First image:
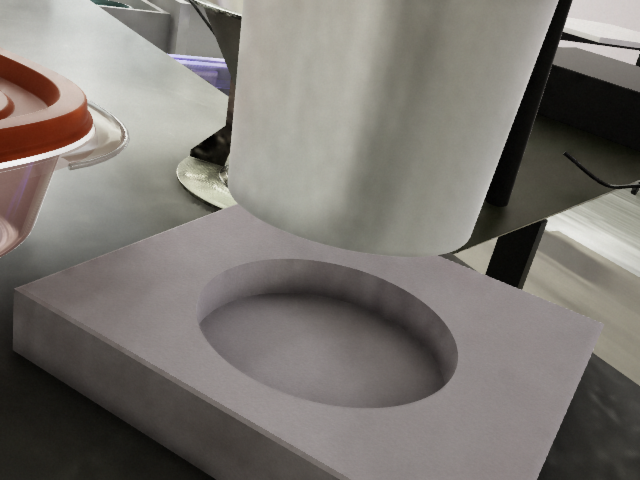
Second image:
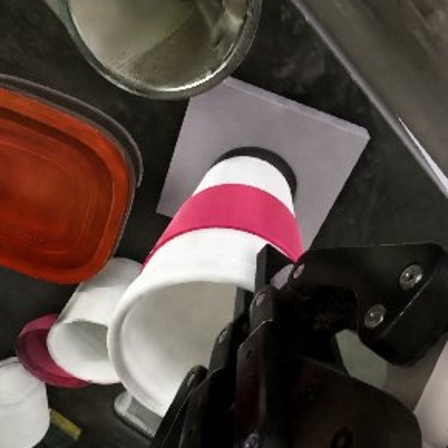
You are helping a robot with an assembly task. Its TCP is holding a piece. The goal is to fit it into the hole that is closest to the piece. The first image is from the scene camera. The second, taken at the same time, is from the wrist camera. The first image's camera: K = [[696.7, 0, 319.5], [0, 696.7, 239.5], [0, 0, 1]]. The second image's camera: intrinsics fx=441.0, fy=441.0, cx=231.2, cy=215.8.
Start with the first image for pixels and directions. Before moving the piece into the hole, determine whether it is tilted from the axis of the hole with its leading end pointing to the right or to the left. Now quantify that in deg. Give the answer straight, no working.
0.5° right

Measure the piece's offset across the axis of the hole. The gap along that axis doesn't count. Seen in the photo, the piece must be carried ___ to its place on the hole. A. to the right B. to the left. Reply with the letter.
A

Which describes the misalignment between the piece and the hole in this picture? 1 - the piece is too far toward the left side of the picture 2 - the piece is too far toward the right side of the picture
1

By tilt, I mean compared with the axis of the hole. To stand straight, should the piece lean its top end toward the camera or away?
toward

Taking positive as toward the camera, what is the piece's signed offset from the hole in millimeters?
-8.6 mm

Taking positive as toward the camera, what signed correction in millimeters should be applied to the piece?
+8.6 mm

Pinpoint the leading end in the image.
(348, 208)

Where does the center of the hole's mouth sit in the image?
(328, 321)

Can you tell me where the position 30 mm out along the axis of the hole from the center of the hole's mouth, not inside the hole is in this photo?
(351, 226)

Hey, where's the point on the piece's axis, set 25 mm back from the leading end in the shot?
(368, 120)

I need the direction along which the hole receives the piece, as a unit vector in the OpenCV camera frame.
[-0.20, 0.89, 0.41]

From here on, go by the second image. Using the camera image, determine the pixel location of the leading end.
(244, 199)

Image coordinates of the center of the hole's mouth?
(250, 190)

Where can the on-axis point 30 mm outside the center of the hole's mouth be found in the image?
(248, 208)

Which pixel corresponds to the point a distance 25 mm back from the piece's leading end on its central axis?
(241, 214)

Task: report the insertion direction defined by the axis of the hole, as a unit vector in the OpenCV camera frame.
[0.10, -0.51, 0.85]

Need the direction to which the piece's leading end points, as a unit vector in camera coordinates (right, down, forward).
[0.11, -0.45, 0.88]

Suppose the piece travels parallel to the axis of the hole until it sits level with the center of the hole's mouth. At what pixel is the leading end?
(247, 180)

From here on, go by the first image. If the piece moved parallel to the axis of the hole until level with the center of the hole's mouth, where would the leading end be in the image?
(325, 305)

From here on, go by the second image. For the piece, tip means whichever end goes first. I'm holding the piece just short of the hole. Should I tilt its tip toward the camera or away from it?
Toward the camera.

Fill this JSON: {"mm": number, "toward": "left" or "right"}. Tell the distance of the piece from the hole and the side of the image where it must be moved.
{"mm": 3.4, "toward": "right"}

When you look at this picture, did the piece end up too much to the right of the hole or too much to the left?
left
